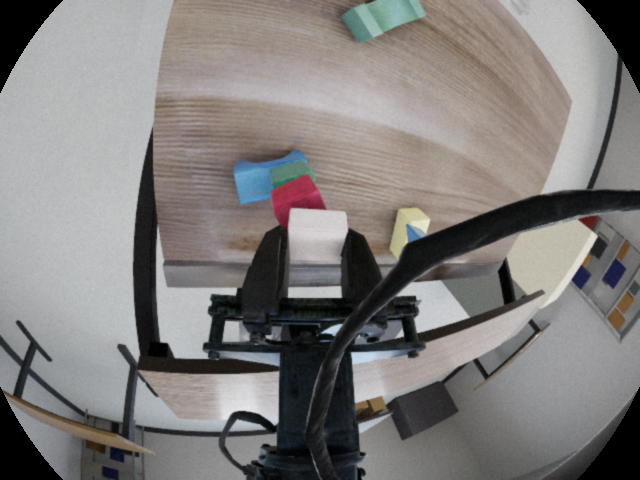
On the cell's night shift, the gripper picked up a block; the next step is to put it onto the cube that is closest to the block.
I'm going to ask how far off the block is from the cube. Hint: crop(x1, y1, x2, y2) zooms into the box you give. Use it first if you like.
crop(240, 140, 380, 280)
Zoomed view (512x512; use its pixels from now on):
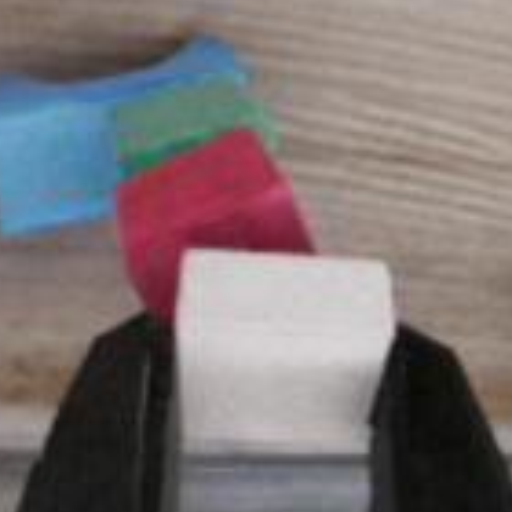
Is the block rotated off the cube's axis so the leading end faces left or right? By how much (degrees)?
right, 19°
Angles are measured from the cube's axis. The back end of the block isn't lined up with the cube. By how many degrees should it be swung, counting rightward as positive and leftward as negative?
+19°
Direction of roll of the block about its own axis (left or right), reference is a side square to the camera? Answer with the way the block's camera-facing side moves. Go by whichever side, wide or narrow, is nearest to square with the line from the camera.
right
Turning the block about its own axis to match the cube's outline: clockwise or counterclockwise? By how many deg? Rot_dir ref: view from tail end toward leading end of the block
counterclockwise, 23°
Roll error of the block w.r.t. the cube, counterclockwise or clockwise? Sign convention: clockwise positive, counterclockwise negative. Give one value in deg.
23
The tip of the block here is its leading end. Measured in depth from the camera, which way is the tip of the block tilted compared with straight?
Toward the camera
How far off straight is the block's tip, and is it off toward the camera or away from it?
12°, toward the camera
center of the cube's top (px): (237, 294)
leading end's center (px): (278, 314)
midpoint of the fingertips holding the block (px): (277, 364)
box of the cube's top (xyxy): [117, 181, 346, 395]
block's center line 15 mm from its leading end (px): (277, 391)
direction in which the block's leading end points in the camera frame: [0.00, -0.80, 0.60]
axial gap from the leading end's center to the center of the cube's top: 8 mm
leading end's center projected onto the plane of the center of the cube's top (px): (266, 289)
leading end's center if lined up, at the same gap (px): (248, 320)
